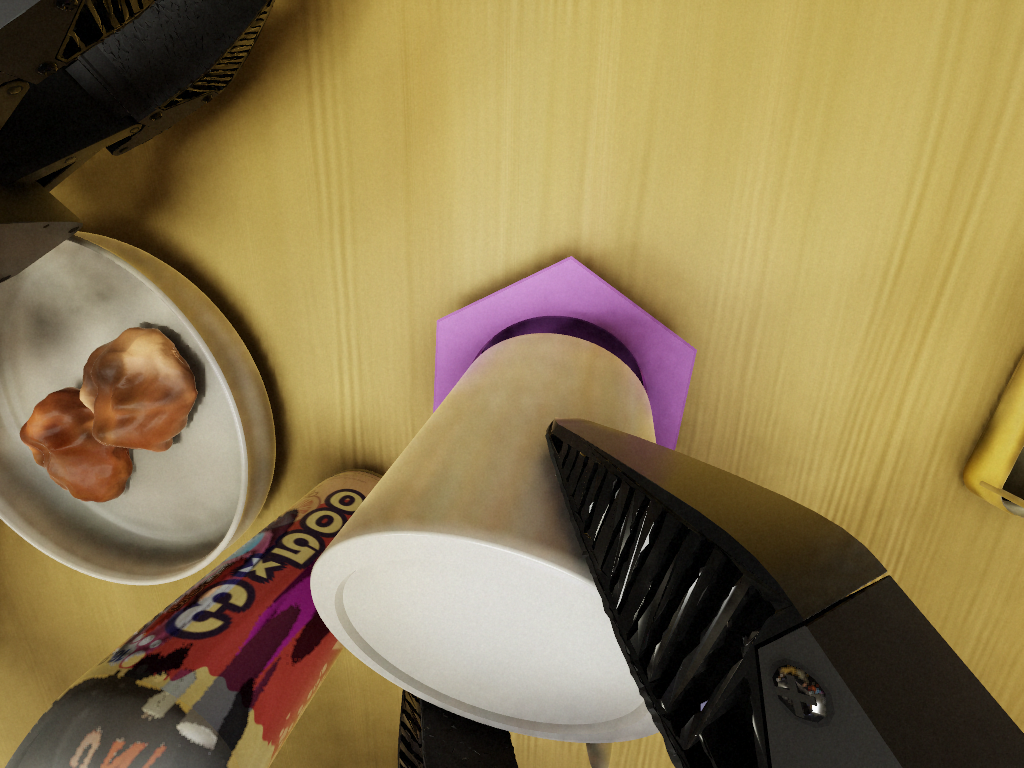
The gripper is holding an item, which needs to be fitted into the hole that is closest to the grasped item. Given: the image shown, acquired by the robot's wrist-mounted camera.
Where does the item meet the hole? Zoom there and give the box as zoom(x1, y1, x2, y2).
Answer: zoom(260, 248, 780, 768)
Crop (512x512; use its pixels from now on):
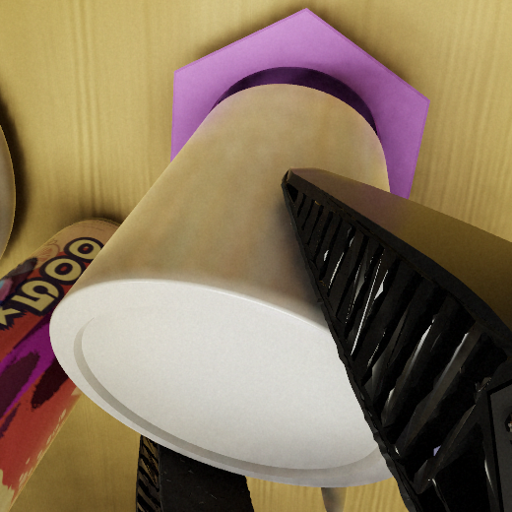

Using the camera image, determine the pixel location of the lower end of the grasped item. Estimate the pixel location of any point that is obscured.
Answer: [286, 164]

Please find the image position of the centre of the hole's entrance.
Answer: [288, 155]

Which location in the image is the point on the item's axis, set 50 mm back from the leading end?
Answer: [262, 260]

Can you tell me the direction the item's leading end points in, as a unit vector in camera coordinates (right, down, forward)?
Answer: [0.23, -0.54, 0.81]

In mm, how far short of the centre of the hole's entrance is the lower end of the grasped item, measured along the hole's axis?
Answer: 13.1 mm

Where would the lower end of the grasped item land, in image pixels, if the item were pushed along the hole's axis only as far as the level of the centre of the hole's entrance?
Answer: [288, 155]

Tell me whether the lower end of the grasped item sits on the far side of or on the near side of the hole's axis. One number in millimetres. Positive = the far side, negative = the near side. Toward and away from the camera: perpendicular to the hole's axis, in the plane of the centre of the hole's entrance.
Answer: -0.1

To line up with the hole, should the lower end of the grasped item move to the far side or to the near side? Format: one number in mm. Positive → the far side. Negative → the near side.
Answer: +0.1

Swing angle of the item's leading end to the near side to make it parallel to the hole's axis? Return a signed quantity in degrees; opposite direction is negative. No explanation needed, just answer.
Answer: -19

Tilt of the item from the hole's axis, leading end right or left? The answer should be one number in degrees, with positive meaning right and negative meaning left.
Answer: +1
